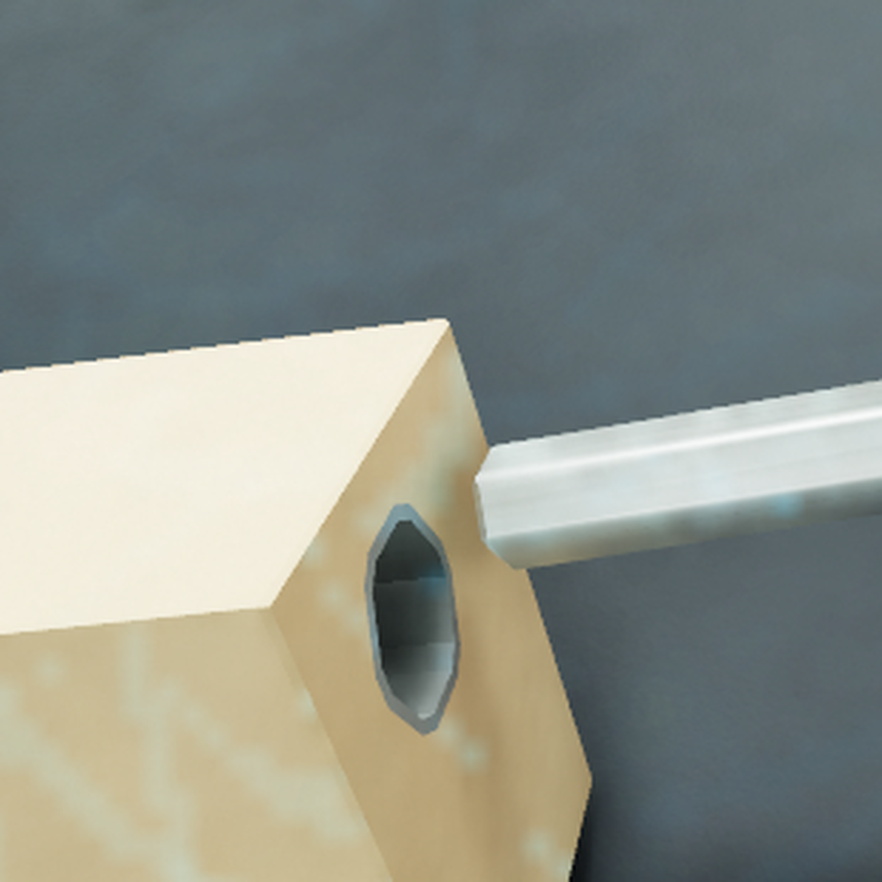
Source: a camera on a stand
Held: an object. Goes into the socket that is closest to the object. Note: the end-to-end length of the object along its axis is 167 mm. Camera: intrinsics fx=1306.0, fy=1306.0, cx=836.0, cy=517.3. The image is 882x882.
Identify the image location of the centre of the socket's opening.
(416, 618)
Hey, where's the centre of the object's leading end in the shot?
(496, 509)
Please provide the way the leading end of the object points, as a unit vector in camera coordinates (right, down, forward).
[-0.98, 0.15, 0.15]
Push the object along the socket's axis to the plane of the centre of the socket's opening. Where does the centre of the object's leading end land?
(439, 516)
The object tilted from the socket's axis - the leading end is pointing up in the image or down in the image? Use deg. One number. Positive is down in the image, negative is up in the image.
+2.6
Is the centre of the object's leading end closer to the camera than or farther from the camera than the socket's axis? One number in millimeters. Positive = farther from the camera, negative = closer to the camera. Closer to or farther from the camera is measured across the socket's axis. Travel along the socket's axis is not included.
+7.1
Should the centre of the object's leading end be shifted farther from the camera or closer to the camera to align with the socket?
closer
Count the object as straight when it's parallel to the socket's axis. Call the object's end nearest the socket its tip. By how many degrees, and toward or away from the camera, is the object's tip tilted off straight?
4.4 degrees, away from the camera.
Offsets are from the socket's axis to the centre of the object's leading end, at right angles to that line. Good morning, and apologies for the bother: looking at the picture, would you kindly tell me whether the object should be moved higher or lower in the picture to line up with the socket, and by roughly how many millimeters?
Lower, by 8.2 mm
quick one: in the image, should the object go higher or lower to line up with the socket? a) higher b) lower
b
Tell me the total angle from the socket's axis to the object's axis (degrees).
5.1°
